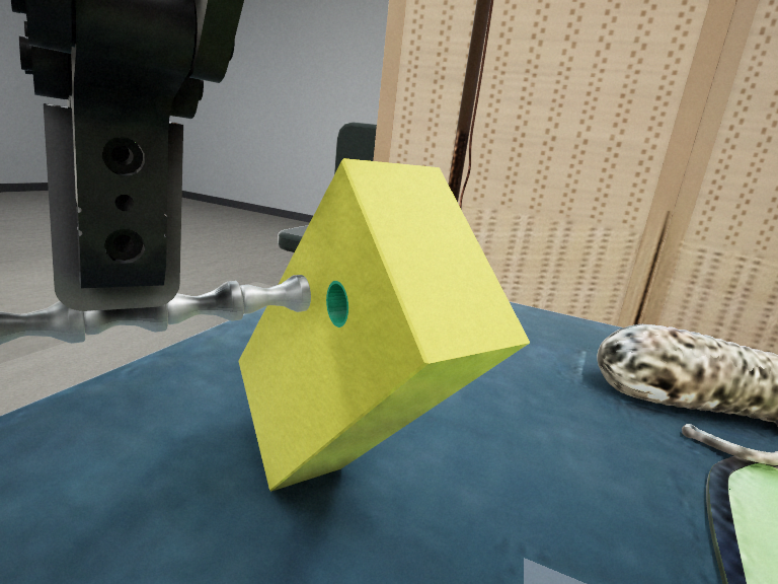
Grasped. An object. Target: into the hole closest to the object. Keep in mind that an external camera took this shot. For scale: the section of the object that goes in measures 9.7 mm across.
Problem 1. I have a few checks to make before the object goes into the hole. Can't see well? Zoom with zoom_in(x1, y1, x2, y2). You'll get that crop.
zoom_in(140, 180, 370, 410)
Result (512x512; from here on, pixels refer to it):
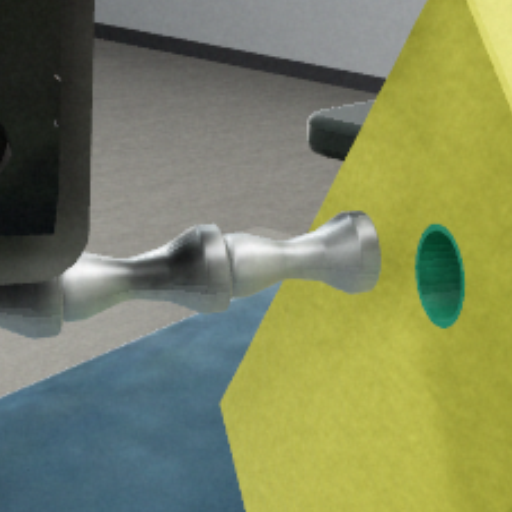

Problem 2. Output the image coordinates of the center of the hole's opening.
x=439, y=275

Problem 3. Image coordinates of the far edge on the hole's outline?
x=418, y=277

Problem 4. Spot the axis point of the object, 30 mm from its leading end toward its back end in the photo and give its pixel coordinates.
x=98, y=280

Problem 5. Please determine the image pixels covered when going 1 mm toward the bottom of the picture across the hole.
8.4

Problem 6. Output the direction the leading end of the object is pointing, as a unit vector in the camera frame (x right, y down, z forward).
[0.83, -0.10, 0.55]

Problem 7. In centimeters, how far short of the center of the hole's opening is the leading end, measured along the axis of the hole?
0.7 cm

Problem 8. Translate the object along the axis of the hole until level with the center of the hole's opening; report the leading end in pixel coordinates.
x=416, y=246

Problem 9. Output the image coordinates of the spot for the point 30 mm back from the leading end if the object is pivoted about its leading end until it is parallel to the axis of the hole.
x=98, y=272

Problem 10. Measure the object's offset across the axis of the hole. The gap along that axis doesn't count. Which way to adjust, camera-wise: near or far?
Near.

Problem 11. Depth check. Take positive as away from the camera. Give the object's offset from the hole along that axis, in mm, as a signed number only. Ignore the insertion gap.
+5

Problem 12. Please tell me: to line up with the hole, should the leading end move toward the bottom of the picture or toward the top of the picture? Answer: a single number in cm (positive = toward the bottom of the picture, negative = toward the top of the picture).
0.4

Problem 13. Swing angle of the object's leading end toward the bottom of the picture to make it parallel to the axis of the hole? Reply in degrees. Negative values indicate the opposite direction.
1

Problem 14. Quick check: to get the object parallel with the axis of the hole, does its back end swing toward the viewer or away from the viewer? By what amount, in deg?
Toward, 1°
